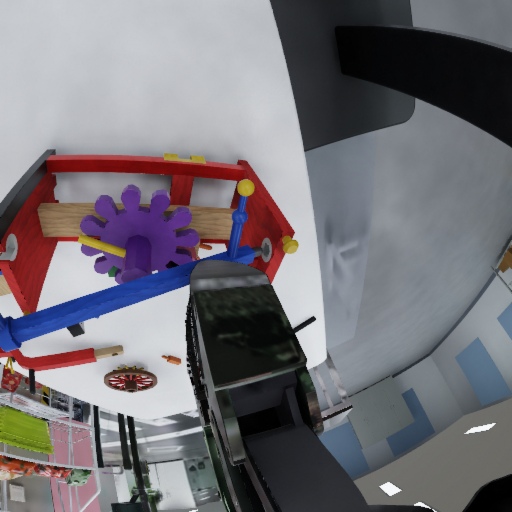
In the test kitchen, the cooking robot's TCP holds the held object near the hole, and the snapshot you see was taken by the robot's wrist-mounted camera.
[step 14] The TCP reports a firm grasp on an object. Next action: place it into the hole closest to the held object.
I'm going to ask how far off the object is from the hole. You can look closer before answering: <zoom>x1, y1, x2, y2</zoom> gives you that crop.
<zoom>190, 210, 290, 310</zoom>
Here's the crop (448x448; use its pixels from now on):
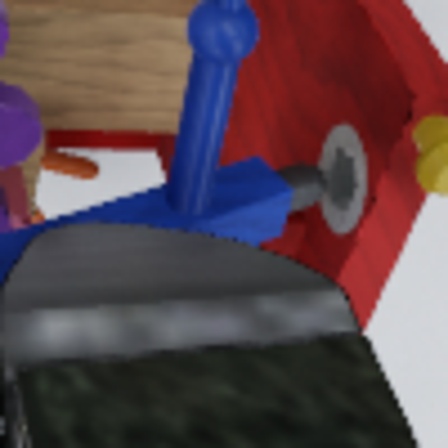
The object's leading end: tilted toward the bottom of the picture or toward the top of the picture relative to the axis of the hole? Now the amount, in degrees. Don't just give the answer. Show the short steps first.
Leading end at (318, 179)
20 mm back along its center line: (195, 219)
If it were straight, that would be at (177, 177)
The difference has a component of 41.4 px toward the bottom of the picture
At about 7.88 px/mm, that's 41.4 / 7.88 = 5.3 mm
Its back end leans asin(5.3 / 20) = 15° that way, so its leading end points toward the top of the picture
Answer: up, 15°
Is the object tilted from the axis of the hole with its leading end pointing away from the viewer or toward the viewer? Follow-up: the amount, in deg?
away, 12°
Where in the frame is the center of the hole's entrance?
(343, 179)
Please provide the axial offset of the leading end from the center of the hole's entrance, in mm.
3.9 mm
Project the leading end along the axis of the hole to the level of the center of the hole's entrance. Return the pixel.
(344, 180)
